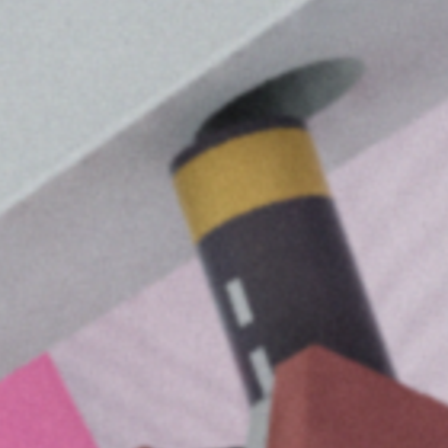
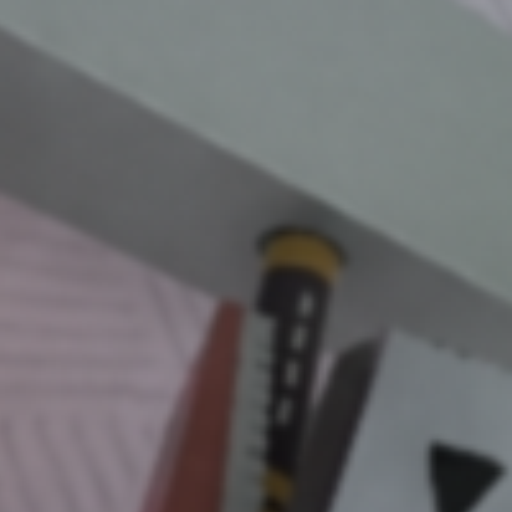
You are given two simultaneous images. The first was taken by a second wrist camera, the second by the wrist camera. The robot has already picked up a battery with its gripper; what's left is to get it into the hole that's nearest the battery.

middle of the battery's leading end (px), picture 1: (237,145)
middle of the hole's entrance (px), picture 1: (279,105)
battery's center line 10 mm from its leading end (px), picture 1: (282,275)
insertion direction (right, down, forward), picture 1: [-0.42, -0.90, 0.10]
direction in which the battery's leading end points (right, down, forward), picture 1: [-0.33, -0.93, 0.16]
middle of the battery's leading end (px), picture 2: (304,249)
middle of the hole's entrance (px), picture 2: (301,252)
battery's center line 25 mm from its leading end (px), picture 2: (269,413)
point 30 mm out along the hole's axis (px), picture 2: (255,458)
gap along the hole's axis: 2 mm
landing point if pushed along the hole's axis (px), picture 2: (307,236)
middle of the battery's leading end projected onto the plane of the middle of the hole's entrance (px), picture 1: (224,117)
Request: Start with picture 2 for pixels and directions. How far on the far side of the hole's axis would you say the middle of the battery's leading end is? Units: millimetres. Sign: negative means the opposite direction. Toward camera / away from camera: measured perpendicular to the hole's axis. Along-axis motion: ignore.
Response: -5
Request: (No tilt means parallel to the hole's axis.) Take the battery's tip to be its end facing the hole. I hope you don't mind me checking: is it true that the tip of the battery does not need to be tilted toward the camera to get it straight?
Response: No
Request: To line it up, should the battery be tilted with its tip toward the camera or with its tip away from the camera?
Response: Tilt it 7° with its tip toward the camera.
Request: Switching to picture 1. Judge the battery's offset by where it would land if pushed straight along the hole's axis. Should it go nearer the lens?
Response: No
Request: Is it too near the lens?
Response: Yes
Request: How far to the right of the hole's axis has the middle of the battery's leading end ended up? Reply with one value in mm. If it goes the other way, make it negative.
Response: -4
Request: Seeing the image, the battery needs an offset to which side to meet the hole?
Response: The right
